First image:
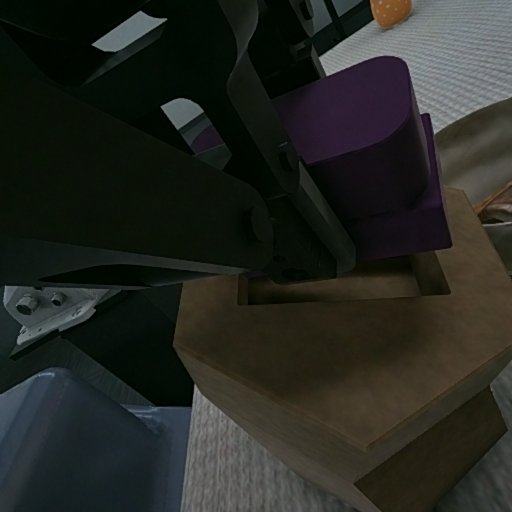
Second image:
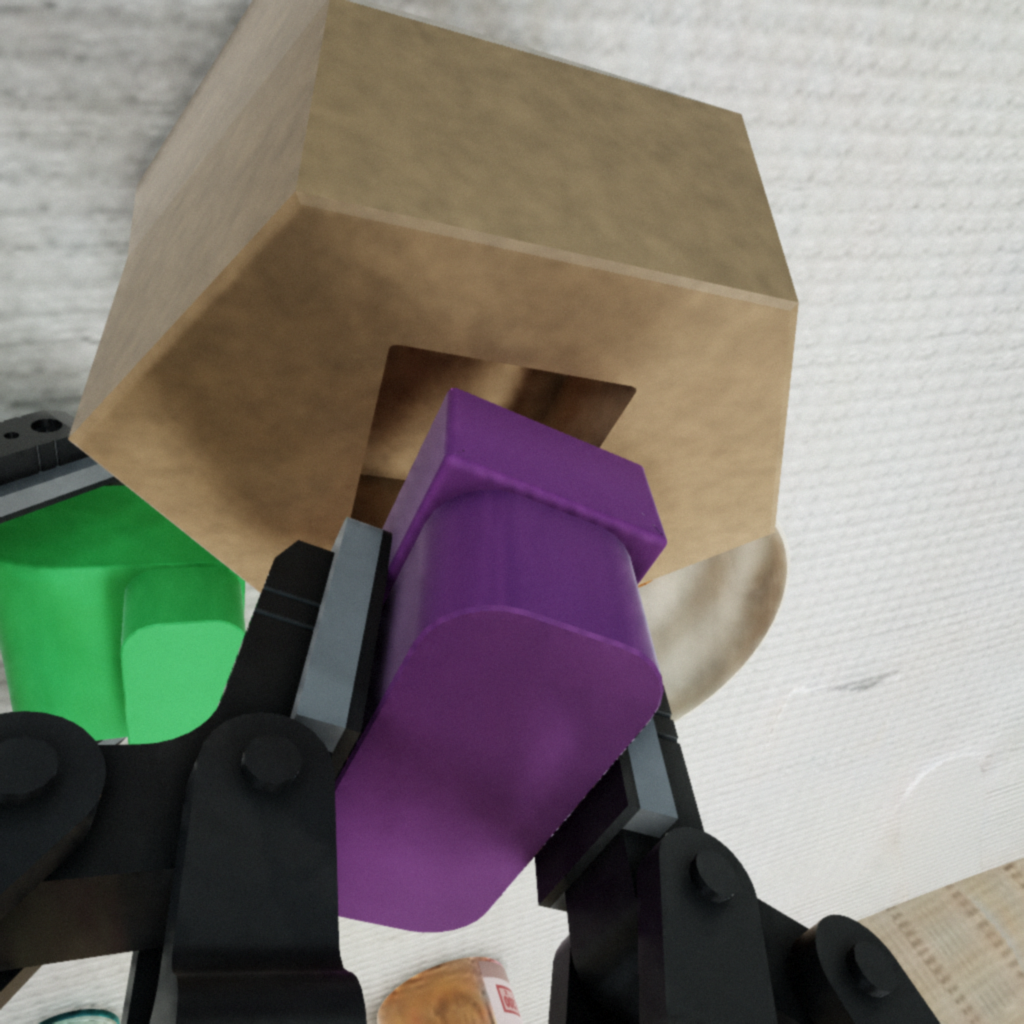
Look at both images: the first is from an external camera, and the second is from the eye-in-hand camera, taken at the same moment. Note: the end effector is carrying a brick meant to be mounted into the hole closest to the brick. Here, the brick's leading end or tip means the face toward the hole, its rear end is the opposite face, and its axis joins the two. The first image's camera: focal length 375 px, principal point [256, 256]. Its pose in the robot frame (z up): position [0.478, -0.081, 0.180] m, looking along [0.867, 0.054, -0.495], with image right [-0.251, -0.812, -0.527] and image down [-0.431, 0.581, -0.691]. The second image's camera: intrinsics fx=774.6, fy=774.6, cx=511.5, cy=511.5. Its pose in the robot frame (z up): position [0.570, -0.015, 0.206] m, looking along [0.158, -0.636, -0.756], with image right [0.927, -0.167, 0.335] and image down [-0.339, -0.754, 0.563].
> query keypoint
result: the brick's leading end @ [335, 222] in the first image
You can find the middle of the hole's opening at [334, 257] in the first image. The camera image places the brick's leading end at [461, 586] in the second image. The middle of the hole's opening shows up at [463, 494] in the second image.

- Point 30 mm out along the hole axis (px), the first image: [339, 190]
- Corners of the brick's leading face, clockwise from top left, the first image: [256, 205], [440, 157], [453, 248], [244, 278]
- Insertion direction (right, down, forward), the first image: [0.11, 0.65, 0.75]
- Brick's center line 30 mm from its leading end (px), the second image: [457, 737]
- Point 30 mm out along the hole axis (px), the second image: [462, 661]
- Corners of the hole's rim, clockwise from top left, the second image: [389, 343], [639, 387], [507, 586], [338, 569]
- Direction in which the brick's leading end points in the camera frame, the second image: [-0.04, -0.57, 0.82]
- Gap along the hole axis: 17.7 mm
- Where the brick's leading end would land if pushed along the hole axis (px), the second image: [462, 492]
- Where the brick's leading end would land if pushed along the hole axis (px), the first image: [333, 258]
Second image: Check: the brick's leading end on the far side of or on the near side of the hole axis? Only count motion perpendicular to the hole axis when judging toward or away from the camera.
Near side
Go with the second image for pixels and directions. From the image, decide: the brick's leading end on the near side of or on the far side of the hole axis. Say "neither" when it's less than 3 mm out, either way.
neither
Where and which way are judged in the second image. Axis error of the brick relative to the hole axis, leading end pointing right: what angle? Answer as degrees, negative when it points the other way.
+1
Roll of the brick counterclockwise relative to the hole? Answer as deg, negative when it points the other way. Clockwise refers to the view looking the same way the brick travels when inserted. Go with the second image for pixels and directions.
-10
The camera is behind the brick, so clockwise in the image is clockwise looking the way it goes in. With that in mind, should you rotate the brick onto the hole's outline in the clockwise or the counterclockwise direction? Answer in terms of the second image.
Rotate it in the counterclockwise direction.
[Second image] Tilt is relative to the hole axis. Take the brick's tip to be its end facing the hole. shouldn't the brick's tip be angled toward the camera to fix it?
yes
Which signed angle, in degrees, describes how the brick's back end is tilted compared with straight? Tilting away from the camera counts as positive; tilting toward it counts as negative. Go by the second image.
-25°
